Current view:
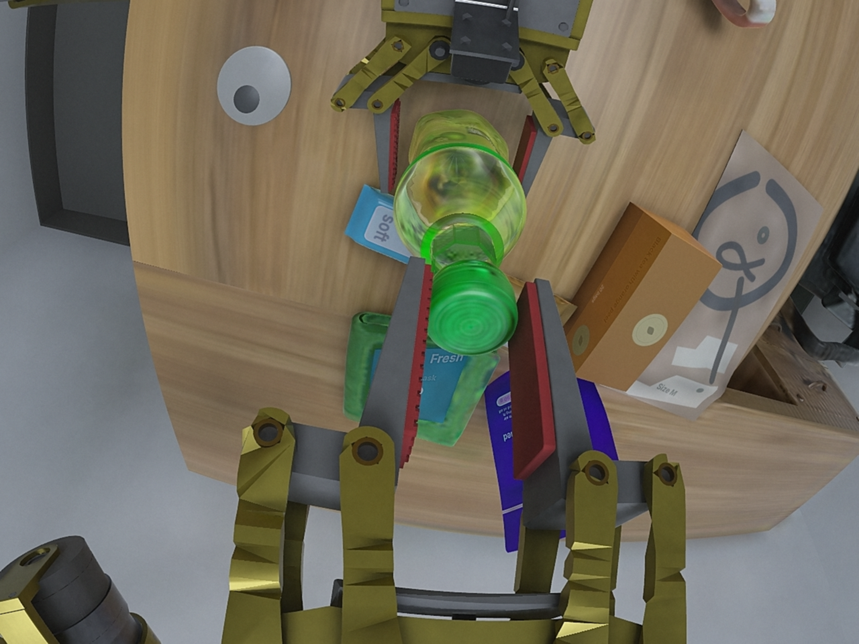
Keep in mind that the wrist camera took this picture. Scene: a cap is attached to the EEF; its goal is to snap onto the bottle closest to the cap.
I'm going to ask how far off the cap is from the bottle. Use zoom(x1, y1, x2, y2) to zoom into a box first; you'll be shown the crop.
zoom(410, 210, 540, 340)
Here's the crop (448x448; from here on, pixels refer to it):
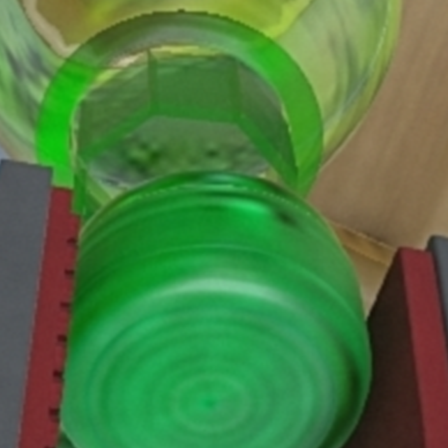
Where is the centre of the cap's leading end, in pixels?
[206, 286]
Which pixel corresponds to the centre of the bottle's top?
[182, 206]
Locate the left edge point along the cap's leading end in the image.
[65, 292]
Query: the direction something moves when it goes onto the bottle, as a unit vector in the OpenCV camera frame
[0.04, -0.60, 0.80]
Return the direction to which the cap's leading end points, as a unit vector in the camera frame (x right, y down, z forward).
[0.05, -0.67, 0.74]
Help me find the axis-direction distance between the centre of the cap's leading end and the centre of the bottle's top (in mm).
9.8 mm
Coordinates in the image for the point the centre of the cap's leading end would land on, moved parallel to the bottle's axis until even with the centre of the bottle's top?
[202, 235]
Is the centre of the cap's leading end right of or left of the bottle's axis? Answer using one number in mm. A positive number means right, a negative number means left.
1.9
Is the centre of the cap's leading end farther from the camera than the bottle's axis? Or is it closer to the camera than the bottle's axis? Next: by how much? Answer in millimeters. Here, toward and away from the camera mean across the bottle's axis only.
farther, 3.7 mm
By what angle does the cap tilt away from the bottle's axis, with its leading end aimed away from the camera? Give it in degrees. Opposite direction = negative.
-5
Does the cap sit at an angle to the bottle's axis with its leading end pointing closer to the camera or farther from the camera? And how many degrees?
closer, 5°
